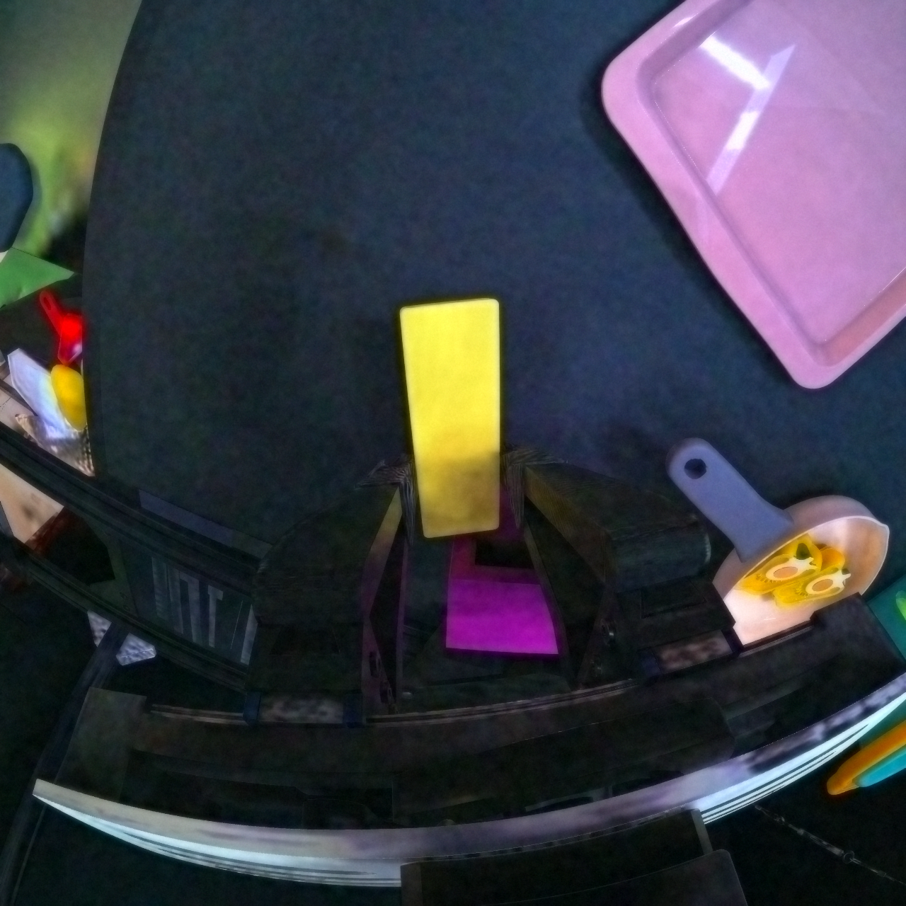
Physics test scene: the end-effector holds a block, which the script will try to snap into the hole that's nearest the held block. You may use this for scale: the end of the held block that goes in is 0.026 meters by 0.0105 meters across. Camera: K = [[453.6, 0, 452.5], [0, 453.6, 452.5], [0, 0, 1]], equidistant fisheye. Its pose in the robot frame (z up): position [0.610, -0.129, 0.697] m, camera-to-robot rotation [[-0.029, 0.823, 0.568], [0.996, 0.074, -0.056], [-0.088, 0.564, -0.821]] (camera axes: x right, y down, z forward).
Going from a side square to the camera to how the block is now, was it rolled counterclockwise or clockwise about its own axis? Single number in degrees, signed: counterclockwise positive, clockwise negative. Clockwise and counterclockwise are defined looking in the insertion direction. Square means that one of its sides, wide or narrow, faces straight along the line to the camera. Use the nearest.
6
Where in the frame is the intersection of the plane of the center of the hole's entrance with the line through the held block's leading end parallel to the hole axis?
[459, 534]
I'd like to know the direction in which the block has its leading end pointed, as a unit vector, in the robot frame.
[0.99, 0.09, 0.09]
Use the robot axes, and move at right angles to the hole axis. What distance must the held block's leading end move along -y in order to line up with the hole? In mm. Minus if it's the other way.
-20
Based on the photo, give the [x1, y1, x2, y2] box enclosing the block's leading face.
[422, 513, 499, 540]
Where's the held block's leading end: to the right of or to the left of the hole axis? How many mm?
Left, 20 mm
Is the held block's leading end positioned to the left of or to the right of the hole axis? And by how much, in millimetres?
Left, 20 mm
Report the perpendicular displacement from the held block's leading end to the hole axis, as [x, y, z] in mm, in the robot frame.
[0.0, 20.0, 7.5]
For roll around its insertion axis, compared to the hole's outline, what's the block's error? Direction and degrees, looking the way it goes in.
Counterclockwise 12°
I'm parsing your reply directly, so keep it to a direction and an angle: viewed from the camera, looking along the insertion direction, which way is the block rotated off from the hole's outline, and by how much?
counterclockwise 12°
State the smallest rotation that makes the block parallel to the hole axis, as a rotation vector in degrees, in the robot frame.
[0, 5, -5]
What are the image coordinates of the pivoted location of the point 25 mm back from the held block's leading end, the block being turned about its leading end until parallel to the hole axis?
[463, 468]
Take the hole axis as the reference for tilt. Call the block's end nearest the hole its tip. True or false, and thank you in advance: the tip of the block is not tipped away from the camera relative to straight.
True
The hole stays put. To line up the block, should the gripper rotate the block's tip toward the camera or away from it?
Rotate the tip 5° away from the camera.
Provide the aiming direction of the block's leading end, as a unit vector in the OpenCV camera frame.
[0.06, 0.88, 0.48]
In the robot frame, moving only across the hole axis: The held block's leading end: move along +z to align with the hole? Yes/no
Yes
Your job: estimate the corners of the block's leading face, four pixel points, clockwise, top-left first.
[422, 522], [493, 513], [499, 530], [424, 540]
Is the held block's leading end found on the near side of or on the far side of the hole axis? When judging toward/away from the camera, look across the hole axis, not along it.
Far side
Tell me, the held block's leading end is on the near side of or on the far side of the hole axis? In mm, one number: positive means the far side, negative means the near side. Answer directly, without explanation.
6
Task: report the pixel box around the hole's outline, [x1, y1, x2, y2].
[474, 538, 557, 570]
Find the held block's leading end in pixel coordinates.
[459, 526]
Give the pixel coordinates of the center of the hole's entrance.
[516, 554]
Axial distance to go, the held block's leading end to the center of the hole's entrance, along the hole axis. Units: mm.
4 mm
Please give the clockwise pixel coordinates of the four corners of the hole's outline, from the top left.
[476, 538], [554, 543], [557, 570], [474, 564]
